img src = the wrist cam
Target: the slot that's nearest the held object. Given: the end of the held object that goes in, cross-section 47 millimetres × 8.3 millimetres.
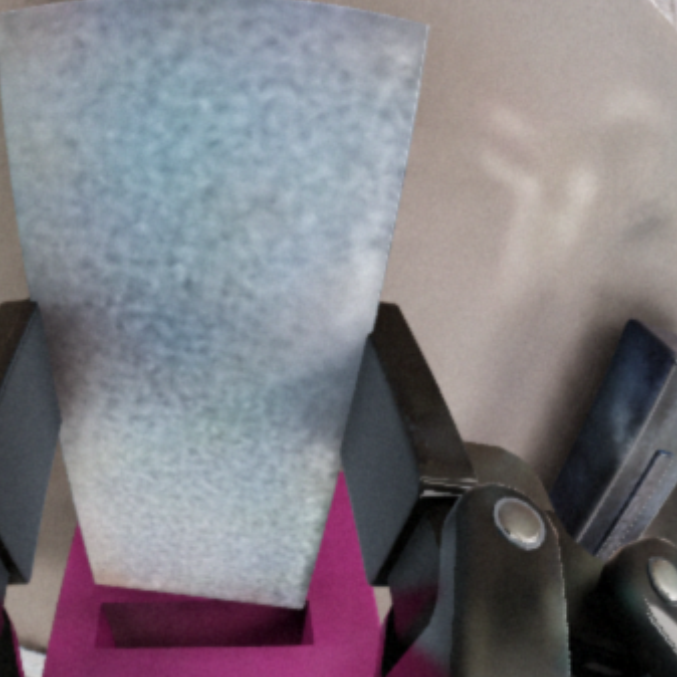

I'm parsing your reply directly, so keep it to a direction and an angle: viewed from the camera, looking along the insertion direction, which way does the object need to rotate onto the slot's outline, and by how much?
counterclockwise 7°

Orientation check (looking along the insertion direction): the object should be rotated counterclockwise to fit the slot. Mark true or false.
True

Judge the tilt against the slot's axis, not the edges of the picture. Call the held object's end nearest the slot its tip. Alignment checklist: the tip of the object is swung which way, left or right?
left

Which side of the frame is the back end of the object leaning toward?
Right

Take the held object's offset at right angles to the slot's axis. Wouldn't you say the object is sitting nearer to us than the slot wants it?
No

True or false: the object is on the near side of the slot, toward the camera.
False

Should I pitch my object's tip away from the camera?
No.

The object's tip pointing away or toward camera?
away

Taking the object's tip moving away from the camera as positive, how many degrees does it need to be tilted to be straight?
-4°

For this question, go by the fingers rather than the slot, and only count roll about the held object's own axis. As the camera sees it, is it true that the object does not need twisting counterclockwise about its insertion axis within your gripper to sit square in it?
No
